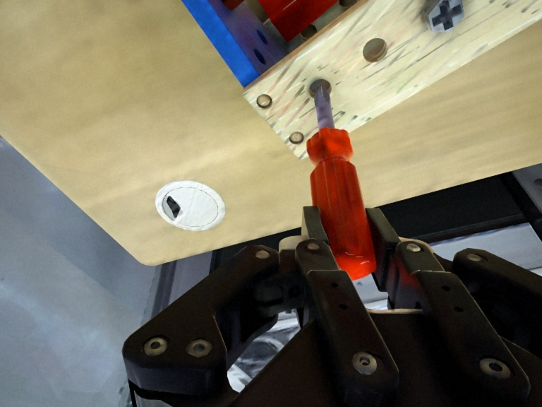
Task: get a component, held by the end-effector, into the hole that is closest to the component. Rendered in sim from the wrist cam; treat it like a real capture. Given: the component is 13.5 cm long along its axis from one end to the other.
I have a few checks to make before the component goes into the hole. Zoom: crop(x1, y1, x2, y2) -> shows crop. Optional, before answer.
crop(260, 50, 360, 150)
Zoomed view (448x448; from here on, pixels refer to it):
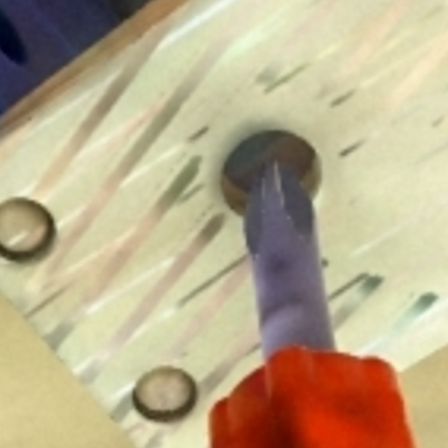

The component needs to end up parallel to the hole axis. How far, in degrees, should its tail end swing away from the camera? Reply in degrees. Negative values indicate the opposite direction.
-6

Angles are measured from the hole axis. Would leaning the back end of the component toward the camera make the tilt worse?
No

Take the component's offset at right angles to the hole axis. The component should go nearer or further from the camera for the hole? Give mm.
Further, 3 mm.

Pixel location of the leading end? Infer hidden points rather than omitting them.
[272, 172]

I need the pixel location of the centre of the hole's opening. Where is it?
[271, 178]

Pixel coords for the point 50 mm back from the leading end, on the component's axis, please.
[305, 396]

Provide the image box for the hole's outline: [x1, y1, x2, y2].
[222, 131, 321, 223]

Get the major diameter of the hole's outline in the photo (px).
101 px

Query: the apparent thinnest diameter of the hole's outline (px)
91 px

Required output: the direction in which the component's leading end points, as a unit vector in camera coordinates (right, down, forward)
[0.01, -0.76, 0.65]

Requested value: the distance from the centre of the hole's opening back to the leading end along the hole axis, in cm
0.5 cm

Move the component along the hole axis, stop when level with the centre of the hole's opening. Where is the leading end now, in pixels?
[269, 156]

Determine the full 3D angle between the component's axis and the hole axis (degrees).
6°
